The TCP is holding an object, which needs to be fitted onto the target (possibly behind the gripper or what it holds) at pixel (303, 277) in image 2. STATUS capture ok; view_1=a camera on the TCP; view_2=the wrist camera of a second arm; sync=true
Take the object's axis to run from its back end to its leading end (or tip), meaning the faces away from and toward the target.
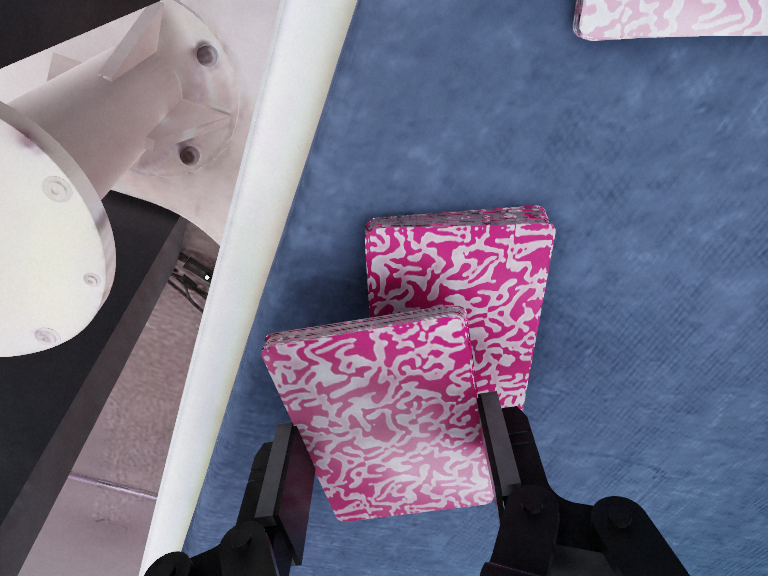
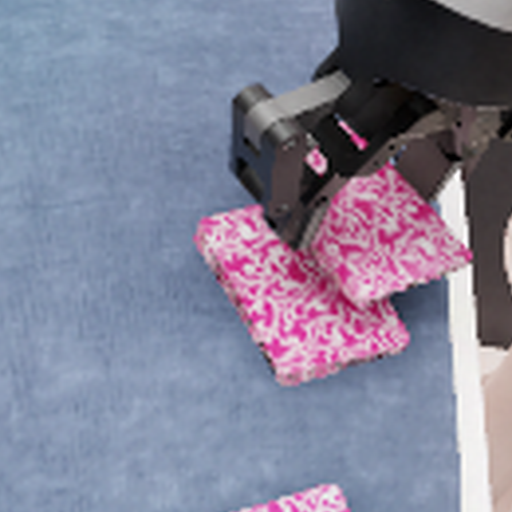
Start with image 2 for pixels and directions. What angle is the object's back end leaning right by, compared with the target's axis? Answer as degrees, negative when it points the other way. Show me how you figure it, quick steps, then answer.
Leading end at (351, 211)
10 mm back along its center line: (357, 197)
If it were straight, that would be at (355, 198)
The difference has a component of 0.9 px right
At about 2.58 px/mm, that's 0.9 / 2.58 = 0.3 mm
Its back end leans asin(0.3 / 10) = 2° that way, so its leading end points left
Answer: 2
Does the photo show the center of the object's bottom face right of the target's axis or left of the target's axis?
right
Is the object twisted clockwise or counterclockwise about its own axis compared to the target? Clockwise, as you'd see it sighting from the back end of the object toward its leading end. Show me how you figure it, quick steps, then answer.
Across its leading end, its midline runs from (288, 143) to (416, 286)
Matched to the target, that would run from (306, 139) to (398, 291)
So it's rolled about 11° counterclockwise
Answer: counterclockwise
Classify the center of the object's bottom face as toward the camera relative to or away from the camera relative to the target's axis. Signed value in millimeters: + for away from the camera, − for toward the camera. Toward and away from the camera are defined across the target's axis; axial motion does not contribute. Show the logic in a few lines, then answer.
Image 2: leading end at (351, 211), target at (303, 277)
Image 1: leading end at (391, 422), target at (455, 339)
Let g be the gap along the axis, d the offset away from image 2's camera, and s the offset to the right in image 2
s ≈ 10.3 mm
In image 2 it looks 34.3 mm out along the axis: 0.56 g + 0.83 d - 0.01 s = 34.3
In image 1 it looks -26.4 mm across the axis (right is positive): -0.78 d - 0.63 s = -26.4
Solving: g = 23.6 mm, d = 25.5 mm
Answer: 25.5
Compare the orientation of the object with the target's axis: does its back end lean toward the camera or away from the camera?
away
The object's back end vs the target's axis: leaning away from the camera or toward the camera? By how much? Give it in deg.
2° away
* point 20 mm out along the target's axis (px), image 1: (465, 379)
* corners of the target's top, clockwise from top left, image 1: (367, 229), (559, 222), (522, 422), (373, 429)
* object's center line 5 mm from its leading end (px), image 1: (391, 434)
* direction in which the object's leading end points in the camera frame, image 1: [0.00, -0.57, 0.82]
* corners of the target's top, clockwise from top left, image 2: (195, 219), (324, 189), (412, 343), (280, 376)
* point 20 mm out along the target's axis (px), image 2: (310, 252)
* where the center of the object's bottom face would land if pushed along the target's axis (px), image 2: (341, 240)
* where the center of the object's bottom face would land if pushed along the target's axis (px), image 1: (387, 372)
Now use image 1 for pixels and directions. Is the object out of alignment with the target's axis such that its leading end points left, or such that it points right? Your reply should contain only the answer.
right
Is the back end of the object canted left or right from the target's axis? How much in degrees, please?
3° left
